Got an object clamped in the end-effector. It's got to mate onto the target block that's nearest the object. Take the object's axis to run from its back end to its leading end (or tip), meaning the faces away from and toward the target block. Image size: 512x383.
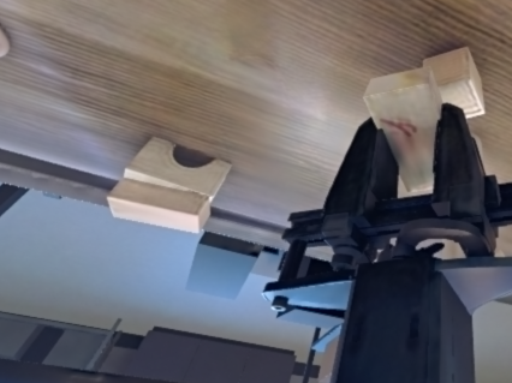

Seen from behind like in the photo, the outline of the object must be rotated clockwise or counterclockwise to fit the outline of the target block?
counterclockwise
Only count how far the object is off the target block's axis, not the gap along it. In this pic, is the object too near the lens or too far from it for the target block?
Too near
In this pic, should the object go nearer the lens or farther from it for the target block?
Farther
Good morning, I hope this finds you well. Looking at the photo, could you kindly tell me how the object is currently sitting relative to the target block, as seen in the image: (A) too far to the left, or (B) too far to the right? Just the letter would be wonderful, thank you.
A
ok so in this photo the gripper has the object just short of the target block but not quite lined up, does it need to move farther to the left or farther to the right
farther to the right
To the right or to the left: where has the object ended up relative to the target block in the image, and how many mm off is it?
To the left, 17.0 mm
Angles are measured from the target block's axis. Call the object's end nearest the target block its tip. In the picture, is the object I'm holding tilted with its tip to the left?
No
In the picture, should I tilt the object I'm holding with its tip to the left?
Yes
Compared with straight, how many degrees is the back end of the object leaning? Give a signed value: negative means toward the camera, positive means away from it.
-8°
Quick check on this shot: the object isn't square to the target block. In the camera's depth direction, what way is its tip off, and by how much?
Away from the camera, 8°
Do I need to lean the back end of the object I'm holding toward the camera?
No.
